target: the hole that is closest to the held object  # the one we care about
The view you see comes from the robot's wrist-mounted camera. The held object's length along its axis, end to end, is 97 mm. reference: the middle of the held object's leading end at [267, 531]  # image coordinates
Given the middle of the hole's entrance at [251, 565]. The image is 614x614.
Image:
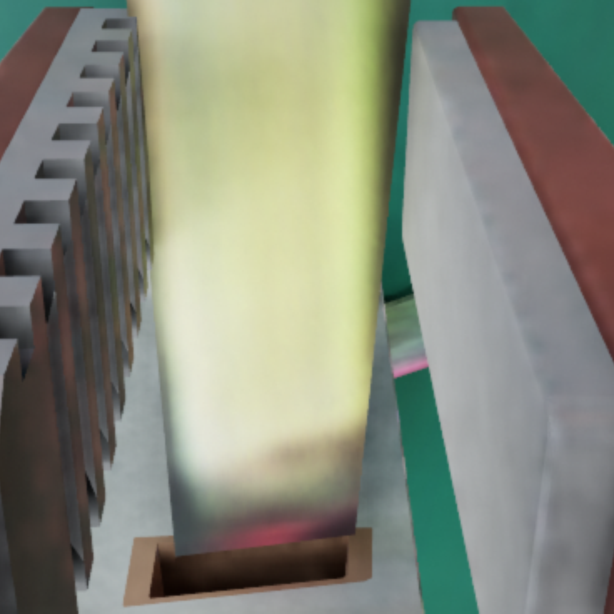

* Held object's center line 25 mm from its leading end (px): [266, 355]
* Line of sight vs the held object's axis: 34°
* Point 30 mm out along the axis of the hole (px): [247, 384]
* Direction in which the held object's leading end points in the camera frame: [-0.03, 0.85, 0.53]
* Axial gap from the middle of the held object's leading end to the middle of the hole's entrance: 1 mm
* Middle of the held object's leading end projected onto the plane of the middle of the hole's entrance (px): [267, 539]
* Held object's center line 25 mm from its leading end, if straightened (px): [267, 382]
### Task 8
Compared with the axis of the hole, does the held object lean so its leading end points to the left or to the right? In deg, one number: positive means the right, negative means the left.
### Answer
0
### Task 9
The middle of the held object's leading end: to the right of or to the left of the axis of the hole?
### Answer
Right
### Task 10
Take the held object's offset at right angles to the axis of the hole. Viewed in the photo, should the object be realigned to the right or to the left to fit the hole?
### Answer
Left
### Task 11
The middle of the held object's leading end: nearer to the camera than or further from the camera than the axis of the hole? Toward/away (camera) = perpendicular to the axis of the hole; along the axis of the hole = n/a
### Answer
Further
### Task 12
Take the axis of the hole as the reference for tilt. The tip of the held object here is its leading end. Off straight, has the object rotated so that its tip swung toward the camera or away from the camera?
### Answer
Toward the camera
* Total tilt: 7°
